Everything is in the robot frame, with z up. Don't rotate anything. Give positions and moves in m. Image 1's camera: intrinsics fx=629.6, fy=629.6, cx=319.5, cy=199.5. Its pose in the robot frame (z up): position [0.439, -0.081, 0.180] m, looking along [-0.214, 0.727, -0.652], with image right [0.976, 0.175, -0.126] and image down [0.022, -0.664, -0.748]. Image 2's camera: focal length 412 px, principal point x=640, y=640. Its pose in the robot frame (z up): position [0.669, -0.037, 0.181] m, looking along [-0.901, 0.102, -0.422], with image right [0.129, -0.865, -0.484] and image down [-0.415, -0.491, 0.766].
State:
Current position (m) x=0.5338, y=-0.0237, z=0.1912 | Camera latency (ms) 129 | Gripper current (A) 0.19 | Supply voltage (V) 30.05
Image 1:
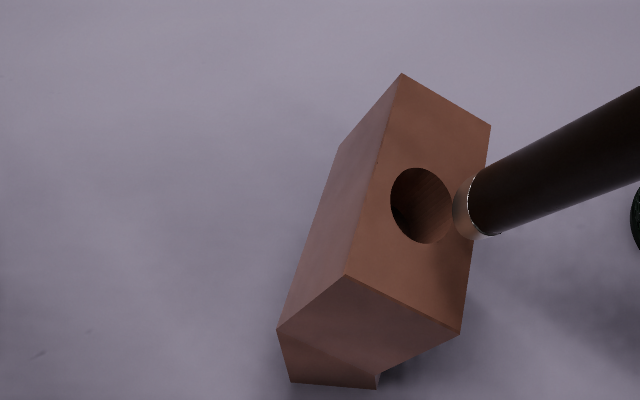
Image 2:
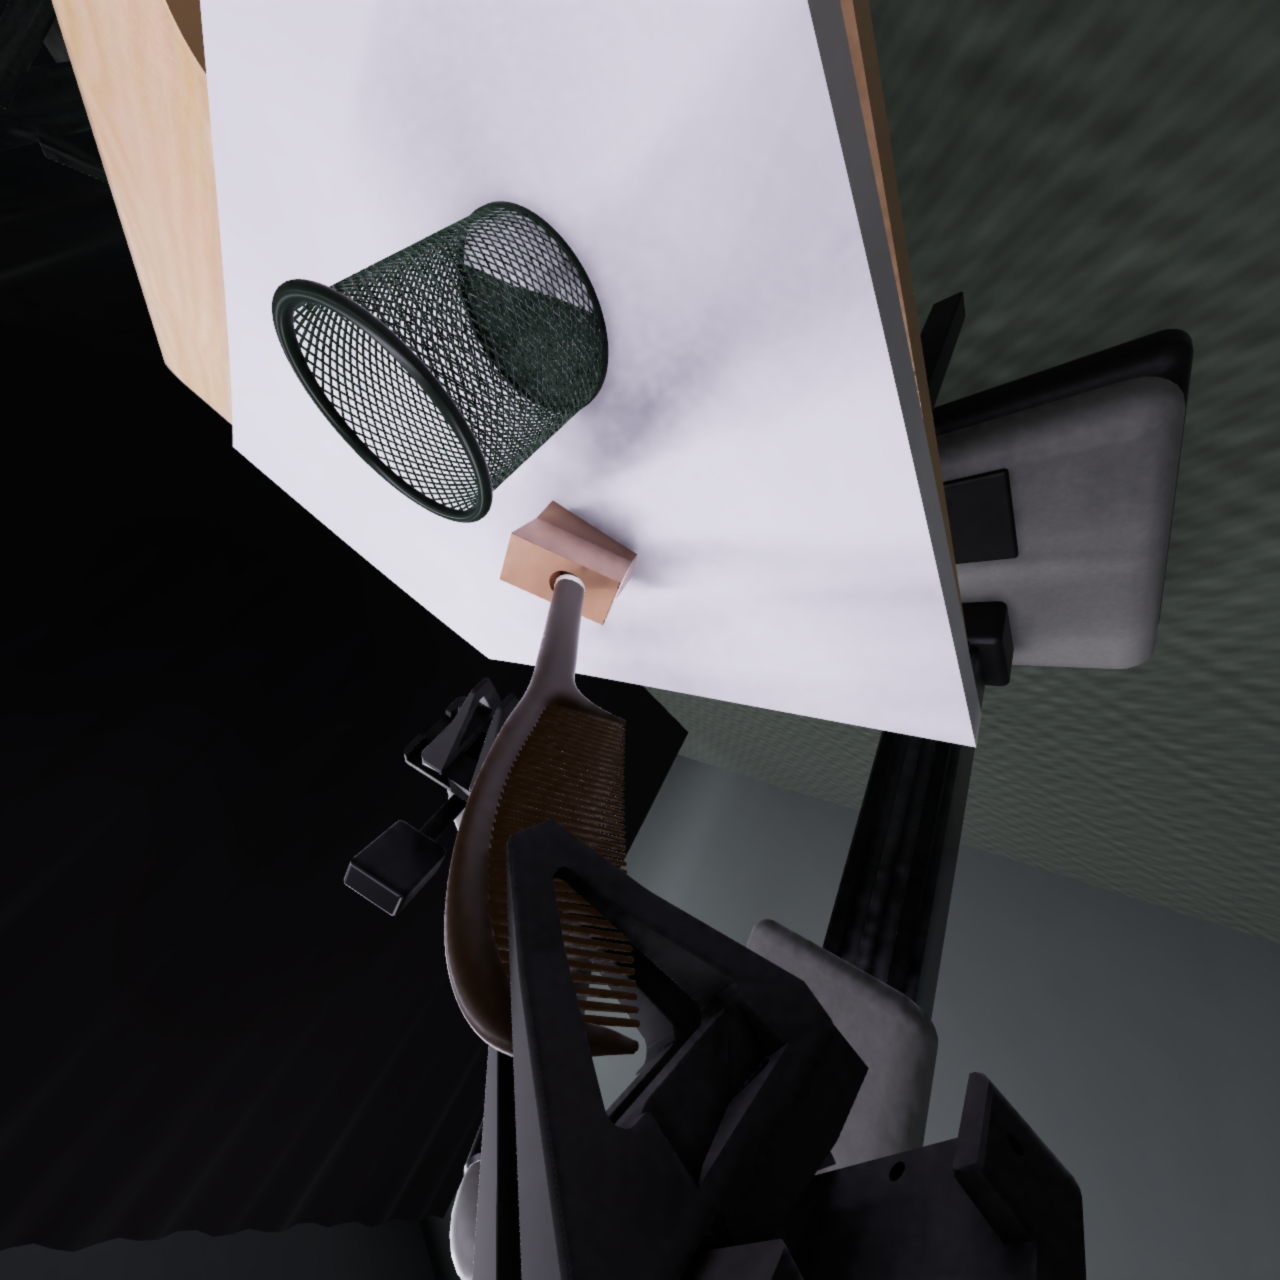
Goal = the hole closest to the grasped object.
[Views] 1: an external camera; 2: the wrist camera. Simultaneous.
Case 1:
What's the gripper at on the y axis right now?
-0.0237
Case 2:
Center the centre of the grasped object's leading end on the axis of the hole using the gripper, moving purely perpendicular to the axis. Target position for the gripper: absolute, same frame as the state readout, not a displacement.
x=0.5272, y=-0.0201, z=0.1968
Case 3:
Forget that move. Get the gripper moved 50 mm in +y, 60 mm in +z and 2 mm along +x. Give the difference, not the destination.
x=0.0020, y=0.0500, z=0.0600
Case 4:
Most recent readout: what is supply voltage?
30.05 V
